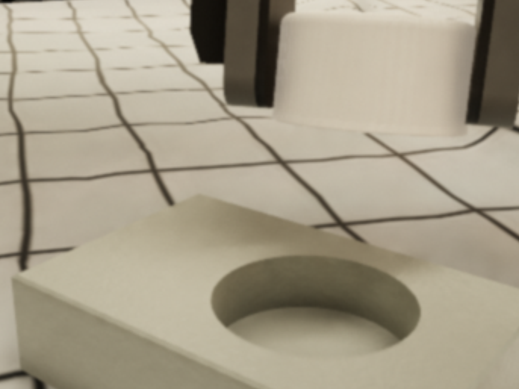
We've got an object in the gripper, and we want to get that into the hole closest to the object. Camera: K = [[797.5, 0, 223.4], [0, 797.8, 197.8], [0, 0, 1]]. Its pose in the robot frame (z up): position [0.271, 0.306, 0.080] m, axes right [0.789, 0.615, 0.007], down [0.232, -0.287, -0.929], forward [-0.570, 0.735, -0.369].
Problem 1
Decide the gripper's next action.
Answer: Tilt the object's tail end 12° closer to the camera, pivoting on its lower end. Shift the object 6.5 mm left and 17.0 mm closer to the camera. Then push it straight in.
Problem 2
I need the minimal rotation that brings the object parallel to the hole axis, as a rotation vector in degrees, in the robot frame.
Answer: [11, 4, 0]
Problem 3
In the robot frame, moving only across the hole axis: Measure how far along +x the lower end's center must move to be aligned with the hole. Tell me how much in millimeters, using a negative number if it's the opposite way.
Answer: 2.5
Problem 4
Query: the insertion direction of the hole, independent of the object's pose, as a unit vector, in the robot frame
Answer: [0.00, 0.00, -1.00]
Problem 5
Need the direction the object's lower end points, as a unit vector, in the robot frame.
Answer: [0.08, -0.20, -0.98]
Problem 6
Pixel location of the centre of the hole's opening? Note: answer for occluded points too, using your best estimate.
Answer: [314, 300]
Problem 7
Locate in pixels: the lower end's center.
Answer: [367, 126]
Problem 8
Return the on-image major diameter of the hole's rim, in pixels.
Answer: 209 px
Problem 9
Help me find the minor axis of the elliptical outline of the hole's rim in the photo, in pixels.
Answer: 101 px
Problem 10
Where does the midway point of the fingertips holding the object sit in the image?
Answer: [372, 71]
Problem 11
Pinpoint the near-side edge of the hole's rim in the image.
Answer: [307, 357]
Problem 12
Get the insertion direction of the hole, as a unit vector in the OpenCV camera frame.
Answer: [-0.01, 0.93, 0.37]
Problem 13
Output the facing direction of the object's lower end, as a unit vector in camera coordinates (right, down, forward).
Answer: [-0.07, 0.98, 0.17]
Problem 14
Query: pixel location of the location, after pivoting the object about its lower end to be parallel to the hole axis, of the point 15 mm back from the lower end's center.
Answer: [374, 33]
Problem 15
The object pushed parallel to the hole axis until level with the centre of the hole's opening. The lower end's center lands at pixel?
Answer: [357, 256]
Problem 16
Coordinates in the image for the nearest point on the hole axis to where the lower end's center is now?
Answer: [322, 156]
